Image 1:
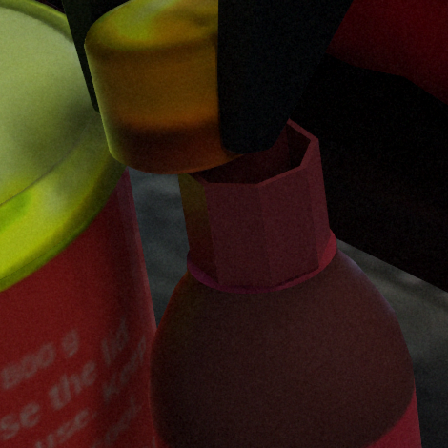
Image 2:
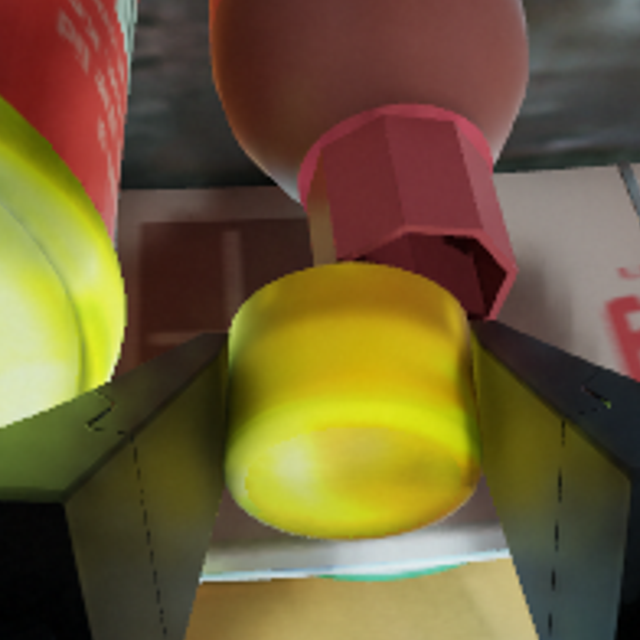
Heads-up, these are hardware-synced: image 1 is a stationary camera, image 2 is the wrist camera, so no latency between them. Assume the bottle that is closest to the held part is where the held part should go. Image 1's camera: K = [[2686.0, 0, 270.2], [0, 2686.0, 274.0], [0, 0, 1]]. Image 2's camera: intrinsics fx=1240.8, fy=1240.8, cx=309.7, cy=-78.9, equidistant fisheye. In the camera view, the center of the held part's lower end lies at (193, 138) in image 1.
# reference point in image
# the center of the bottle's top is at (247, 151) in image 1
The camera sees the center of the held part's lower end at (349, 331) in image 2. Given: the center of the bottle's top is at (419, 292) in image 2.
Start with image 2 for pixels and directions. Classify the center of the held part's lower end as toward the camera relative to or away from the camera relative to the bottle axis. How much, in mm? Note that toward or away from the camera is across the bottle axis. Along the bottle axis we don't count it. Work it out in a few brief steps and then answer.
Image 2: leading end at (349, 331), bottle at (419, 292)
Image 1: leading end at (193, 138), bottle at (247, 151)
Let g be the gap along the axis, d the offset away from image 2's camera, and s the offset to the right in image 2
s ≈ -10.7 mm
In image 2 it looks 3.6 mm out along the axis: 0.76 g + 0.64 d + 0.03 s = 3.6
In image 1 it looks 4.2 mm out along the axis: 0.87 g - 0.37 d - 0.34 s = 4.2
Solving: g = 2.2 mm, d = 3.6 mm
=> Away, 3.6 mm

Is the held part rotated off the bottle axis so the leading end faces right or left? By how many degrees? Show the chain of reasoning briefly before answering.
Leading end at (349, 331)
20 mm back along its center line: (352, 445)
If it were straight, that would be at (366, 444)
The difference has a component of 13.6 px left
At about 7.56 px/mm, that's 13.6 / 7.56 = 1.8 mm
Its tail end leans asin(1.8 / 20) = 5° that way, so its leading end points right
=> Right, 5 degrees
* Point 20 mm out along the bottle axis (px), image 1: (234, 64)
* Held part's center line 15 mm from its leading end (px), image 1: (178, 71)
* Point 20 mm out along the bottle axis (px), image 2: (441, 403)
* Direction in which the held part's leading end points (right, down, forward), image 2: [0.00, -0.54, 0.84]
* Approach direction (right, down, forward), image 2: [-0.09, -0.53, 0.85]
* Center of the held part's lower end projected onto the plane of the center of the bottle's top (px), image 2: (348, 319)
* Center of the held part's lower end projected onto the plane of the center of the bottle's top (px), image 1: (195, 147)

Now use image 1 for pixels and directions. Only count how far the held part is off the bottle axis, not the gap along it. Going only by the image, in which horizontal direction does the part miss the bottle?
Leftward

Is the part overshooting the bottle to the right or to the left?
left
